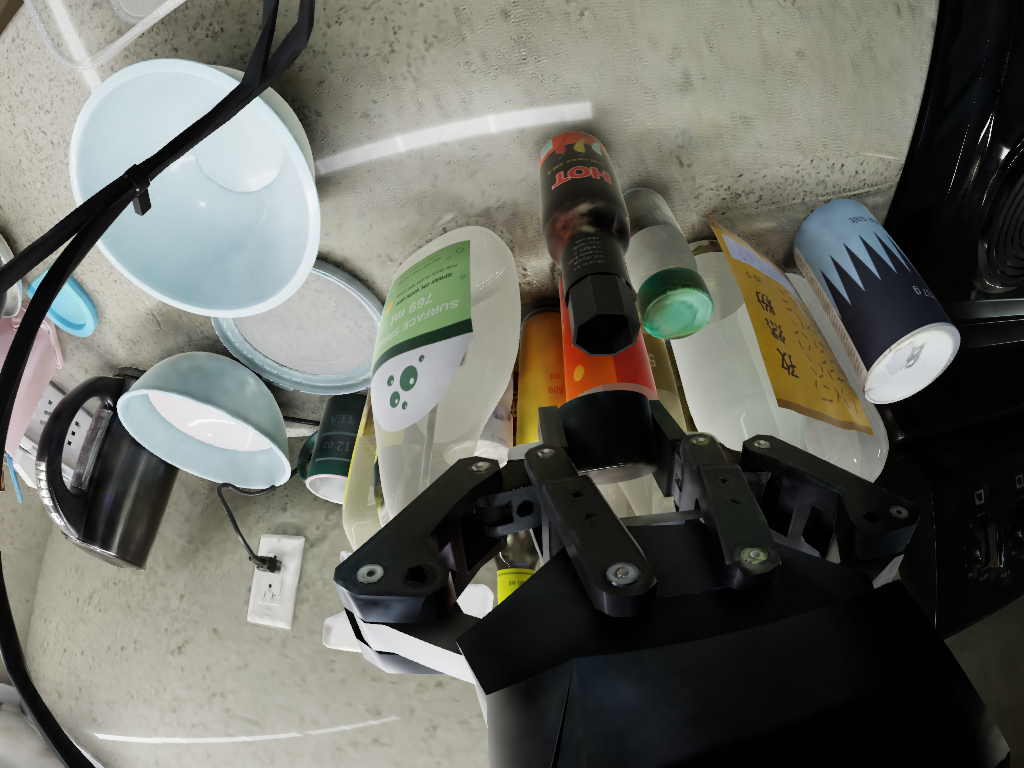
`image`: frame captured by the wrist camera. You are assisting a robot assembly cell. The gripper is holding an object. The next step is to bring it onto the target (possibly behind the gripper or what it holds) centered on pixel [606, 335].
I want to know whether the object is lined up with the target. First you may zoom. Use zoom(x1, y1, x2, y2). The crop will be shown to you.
zoom(440, 310, 670, 540)
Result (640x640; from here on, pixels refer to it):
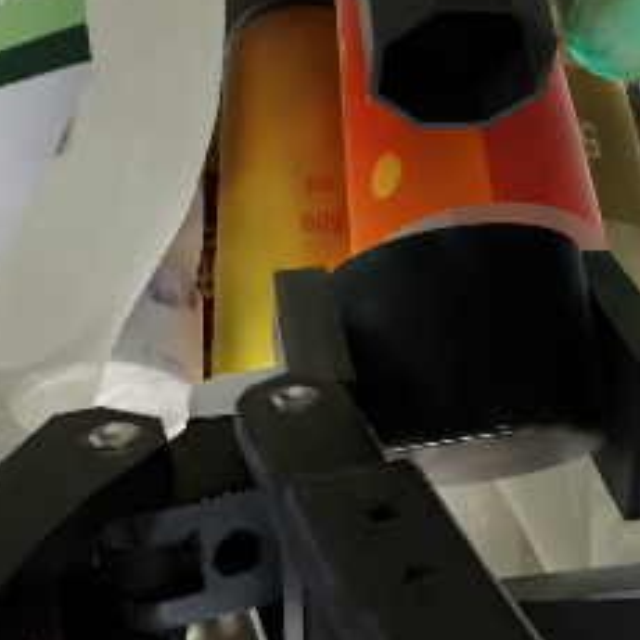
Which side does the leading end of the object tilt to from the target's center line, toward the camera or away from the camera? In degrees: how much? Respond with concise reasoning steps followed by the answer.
Leading end at [451, 271]
20 mm back along its center line: [472, 420]
If it were straight, that would be at [469, 409]
The difference has a component of 15.4 px away from the camera
At about 3.42 px/mm, that's 15.4 / 3.42 = 4.5 mm
Its rear end leans asin(4.5 / 20) = 13° that way, so its leading end points toward the camera
Answer: Toward, 13°
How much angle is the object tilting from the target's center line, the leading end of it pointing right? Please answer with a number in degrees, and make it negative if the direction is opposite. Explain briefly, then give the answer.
Leading end at [451, 271]
20 mm back along its center line: [472, 420]
If it were straight, that would be at [469, 409]
The difference has a component of 1.0 px right
At about 8.03 px/mm, that's 1.0 / 8.03 = 0.1 mm
Its rear end leans asin(0.1 / 20) = 0° that way
Answer: 0
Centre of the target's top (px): [462, 69]
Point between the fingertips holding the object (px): [440, 320]
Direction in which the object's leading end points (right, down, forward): [-0.06, -0.92, 0.39]
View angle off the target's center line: 49°
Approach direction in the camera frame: [0.00, -0.81, 0.58]
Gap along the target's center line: 33.6 mm
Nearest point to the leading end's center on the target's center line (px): [494, 263]
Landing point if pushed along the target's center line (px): [424, 77]
